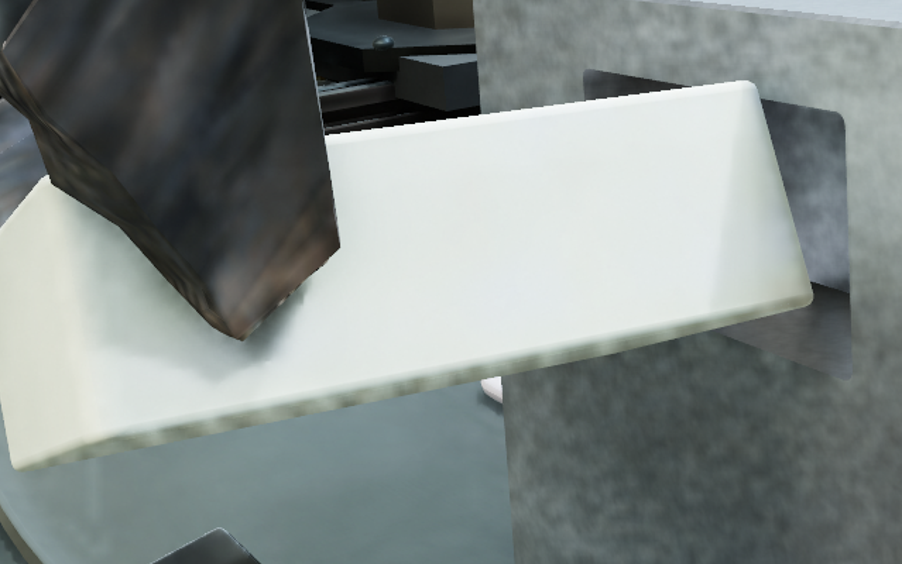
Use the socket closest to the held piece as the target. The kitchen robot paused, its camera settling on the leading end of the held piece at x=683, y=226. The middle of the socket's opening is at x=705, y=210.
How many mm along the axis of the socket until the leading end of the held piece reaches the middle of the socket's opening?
2 mm
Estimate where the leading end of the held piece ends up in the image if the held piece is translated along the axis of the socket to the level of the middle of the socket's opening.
x=695, y=223
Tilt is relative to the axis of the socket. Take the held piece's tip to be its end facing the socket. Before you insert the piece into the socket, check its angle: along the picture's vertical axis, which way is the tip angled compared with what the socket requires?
Down
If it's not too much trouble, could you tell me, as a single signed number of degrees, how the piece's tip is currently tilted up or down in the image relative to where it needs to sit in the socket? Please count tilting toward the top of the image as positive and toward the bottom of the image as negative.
-3°
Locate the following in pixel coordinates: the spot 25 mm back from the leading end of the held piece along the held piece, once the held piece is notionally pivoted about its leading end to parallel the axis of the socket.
x=472, y=275
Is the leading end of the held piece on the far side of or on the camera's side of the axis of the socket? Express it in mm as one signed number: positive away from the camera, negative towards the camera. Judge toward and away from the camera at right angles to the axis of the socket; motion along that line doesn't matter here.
2
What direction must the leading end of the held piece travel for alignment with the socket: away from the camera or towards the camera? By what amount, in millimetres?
2 mm towards
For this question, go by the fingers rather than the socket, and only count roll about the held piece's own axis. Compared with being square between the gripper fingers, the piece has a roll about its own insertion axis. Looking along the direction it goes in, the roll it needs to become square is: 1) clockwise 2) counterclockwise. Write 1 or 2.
1
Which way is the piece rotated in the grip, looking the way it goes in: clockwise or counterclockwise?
counterclockwise
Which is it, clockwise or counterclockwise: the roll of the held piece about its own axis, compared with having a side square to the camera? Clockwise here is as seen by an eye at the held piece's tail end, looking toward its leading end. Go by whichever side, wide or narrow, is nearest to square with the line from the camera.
Counterclockwise
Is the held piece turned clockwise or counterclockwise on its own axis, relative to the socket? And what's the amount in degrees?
23 deg counterclockwise
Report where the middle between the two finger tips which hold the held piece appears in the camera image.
x=194, y=327
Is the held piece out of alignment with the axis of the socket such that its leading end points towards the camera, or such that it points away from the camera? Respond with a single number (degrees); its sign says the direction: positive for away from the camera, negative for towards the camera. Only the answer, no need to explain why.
1
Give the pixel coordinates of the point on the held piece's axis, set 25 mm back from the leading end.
x=471, y=261
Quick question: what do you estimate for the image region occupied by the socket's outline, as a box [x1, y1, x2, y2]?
[582, 67, 852, 383]
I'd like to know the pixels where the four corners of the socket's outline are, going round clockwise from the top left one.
x=582, y=67, x=844, y=113, x=852, y=383, x=595, y=287
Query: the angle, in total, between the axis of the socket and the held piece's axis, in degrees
3
